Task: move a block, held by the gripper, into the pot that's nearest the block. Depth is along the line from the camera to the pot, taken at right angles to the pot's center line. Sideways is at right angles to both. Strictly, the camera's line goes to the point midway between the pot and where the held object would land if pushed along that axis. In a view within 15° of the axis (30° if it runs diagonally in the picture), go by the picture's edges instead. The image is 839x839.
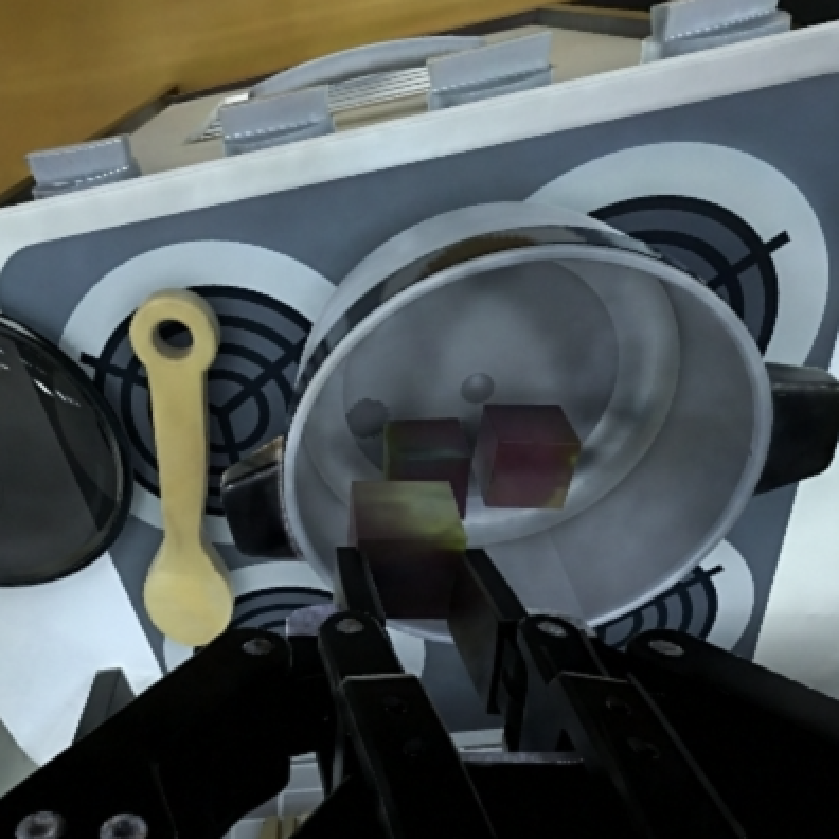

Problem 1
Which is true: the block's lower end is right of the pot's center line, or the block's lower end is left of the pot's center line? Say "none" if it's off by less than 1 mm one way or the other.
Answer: left
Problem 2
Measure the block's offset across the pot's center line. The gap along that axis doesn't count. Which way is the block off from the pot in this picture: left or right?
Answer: left
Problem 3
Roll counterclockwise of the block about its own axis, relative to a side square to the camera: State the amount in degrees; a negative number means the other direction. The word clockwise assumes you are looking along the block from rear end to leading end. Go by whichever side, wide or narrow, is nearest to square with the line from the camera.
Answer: -13
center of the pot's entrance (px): (516, 485)
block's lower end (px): (396, 520)
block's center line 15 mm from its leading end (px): (402, 554)
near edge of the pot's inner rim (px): (473, 276)
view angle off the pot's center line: 37°
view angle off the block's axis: 36°
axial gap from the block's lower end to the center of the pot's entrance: 5.7 mm
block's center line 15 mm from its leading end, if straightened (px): (401, 556)
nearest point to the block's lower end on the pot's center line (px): (521, 498)
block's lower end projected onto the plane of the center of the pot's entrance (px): (394, 507)
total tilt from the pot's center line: 2°
